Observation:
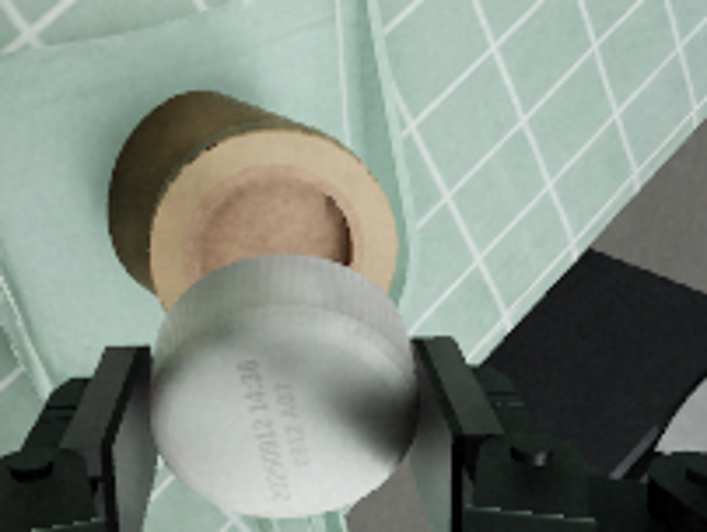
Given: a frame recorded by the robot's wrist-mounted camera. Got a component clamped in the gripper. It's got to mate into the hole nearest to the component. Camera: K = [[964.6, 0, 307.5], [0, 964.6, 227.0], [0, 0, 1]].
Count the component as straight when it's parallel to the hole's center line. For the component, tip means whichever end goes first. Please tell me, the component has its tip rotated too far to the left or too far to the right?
Too far to the right.

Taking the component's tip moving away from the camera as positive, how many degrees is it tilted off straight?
-14°

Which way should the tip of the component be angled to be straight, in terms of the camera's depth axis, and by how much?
Away from the camera, 14°

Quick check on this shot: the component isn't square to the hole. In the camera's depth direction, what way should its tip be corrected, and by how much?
Away from the camera, 14°

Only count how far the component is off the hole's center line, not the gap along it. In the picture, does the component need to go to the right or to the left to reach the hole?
It needs to go to the right.

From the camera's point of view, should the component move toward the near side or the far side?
Toward the far side.

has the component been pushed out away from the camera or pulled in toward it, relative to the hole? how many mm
pulled in toward the camera, 15.3 mm

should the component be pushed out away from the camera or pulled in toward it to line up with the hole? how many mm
pushed out away from the camera, 15.3 mm
